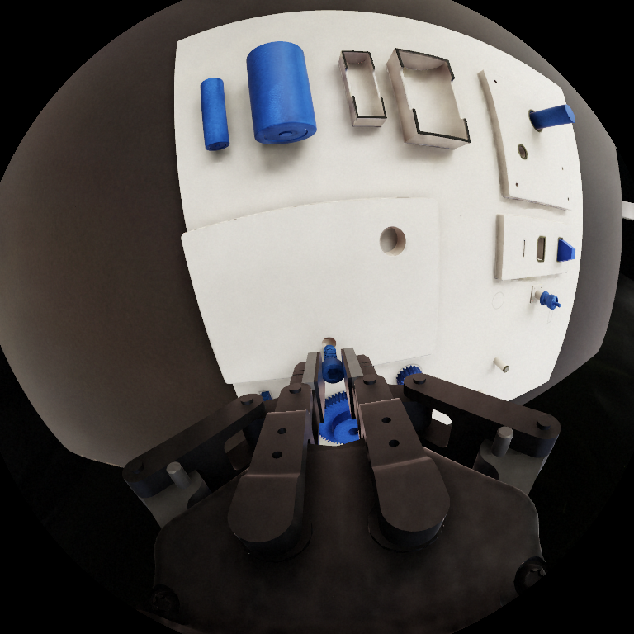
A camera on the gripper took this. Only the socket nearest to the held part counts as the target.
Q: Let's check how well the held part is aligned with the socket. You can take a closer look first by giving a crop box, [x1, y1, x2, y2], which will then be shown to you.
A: [290, 300, 390, 400]
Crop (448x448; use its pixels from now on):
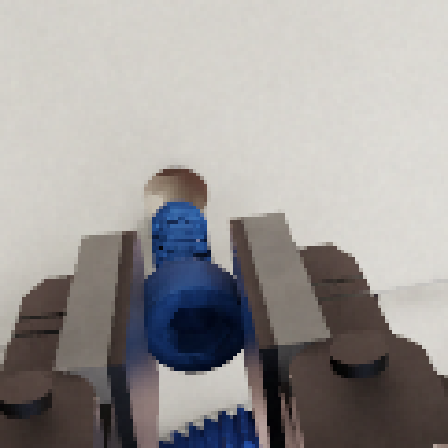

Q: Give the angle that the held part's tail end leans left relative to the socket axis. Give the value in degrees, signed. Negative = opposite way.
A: +0.8

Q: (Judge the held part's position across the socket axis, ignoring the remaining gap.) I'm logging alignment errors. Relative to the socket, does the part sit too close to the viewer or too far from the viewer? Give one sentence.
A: It sits too far from the viewer.

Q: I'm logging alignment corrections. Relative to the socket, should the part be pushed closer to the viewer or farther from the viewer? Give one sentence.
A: It should be pushed closer to the viewer.

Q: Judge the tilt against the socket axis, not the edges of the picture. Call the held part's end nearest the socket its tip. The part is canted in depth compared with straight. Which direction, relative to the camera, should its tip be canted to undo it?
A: Toward the camera

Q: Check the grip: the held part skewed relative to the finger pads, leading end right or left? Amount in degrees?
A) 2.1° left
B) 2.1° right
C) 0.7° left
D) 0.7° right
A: A
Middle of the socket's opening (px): x=175, y=196
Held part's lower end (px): x=178, y=225
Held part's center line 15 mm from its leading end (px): x=187, y=278
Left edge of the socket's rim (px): x=143, y=202
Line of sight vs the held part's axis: 27.9°
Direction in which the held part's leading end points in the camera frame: [-0.03, -0.33, 0.94]
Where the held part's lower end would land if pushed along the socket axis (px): x=177, y=219
